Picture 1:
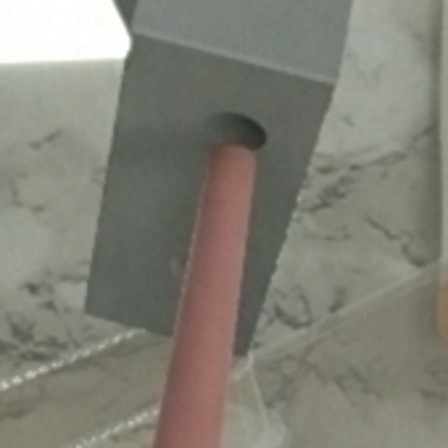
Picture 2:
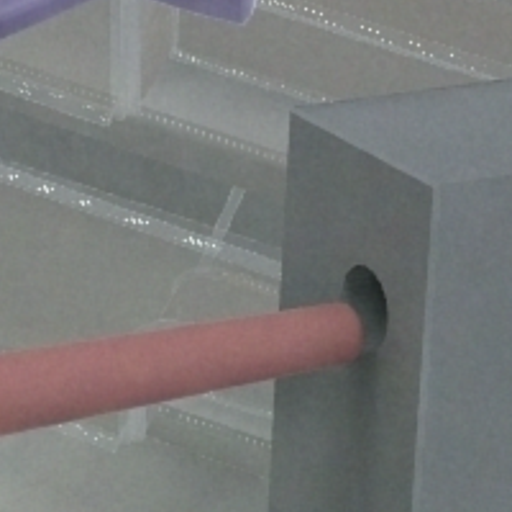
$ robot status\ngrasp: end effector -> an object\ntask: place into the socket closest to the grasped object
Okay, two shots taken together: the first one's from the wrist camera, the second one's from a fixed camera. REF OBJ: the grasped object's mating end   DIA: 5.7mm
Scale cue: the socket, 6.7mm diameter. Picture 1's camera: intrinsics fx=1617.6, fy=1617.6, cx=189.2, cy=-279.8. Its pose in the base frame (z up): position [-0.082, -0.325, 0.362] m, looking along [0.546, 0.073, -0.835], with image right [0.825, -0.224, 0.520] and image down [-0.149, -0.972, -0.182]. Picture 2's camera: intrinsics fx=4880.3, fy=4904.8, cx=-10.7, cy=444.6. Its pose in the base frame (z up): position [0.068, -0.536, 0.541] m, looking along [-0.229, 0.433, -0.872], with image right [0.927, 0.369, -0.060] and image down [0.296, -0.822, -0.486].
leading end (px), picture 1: (233, 152)
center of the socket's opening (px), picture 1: (234, 132)
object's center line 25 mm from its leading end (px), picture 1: (195, 387)
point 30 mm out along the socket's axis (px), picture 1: (168, 415)
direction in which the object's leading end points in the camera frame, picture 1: [0.16, -0.66, 0.73]
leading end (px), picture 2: (351, 331)
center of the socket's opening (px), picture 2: (364, 308)
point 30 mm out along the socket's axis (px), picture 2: (20, 362)
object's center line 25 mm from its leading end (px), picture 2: (75, 380)
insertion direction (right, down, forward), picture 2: [0.88, -0.14, 0.45]
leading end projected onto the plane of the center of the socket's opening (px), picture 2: (365, 328)
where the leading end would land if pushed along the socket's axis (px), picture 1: (236, 141)
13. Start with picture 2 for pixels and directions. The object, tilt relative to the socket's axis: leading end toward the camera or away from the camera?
away
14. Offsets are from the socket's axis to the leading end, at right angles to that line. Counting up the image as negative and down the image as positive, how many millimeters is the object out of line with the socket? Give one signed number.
+1.5 mm
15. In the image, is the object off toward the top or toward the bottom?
Bottom
